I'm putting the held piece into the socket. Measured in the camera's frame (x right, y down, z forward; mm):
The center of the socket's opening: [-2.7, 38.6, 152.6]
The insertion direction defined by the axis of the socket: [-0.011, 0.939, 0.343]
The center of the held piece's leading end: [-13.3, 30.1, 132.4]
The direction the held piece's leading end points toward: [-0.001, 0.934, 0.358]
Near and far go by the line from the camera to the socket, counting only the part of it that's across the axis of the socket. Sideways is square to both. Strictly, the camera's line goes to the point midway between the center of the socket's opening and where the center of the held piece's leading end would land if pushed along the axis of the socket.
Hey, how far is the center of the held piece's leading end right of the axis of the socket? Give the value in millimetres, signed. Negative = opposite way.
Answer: -12
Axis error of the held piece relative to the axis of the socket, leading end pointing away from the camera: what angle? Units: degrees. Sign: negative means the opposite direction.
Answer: +0.9
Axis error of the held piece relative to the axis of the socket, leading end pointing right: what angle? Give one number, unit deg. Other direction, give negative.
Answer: +0.6
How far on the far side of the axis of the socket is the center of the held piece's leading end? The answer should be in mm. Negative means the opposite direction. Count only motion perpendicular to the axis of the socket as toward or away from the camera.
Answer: -15
